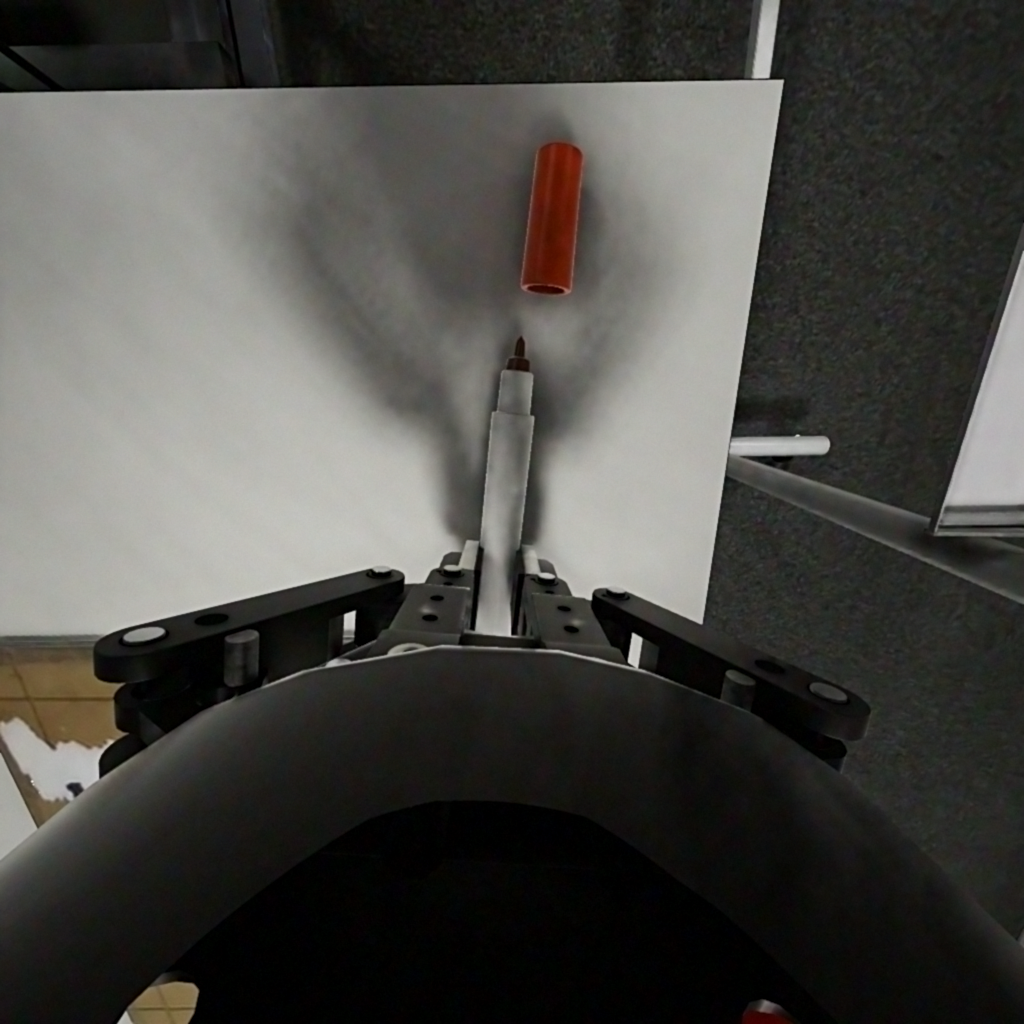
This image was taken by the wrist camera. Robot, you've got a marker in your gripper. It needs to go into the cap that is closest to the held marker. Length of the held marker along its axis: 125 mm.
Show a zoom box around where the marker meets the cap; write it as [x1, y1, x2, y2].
[420, 250, 610, 440]
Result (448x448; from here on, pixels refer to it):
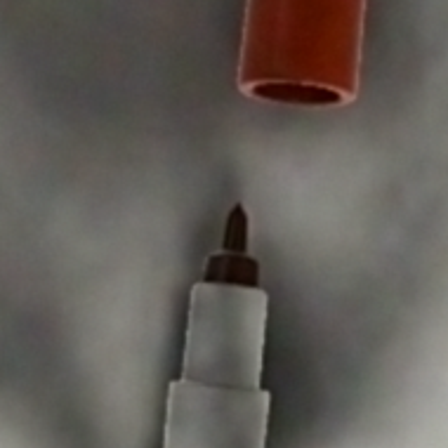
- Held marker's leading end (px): (239, 201)
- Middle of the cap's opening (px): (296, 94)
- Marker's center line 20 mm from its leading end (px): (224, 344)
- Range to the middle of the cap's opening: 15.1 cm
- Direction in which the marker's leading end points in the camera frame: [0.10, -0.97, -0.21]

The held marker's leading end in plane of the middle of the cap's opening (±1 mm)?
No
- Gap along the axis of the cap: 14 mm
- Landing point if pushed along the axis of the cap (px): (249, 91)

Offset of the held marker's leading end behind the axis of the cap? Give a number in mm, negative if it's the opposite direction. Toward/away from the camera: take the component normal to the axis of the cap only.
1

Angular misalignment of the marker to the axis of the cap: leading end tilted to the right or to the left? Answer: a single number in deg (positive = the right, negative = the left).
1

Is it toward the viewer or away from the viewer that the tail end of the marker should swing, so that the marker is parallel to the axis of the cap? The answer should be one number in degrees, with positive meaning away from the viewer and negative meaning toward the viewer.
5

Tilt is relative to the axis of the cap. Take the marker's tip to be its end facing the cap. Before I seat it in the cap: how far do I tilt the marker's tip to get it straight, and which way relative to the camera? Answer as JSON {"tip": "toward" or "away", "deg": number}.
{"tip": "toward", "deg": 5}
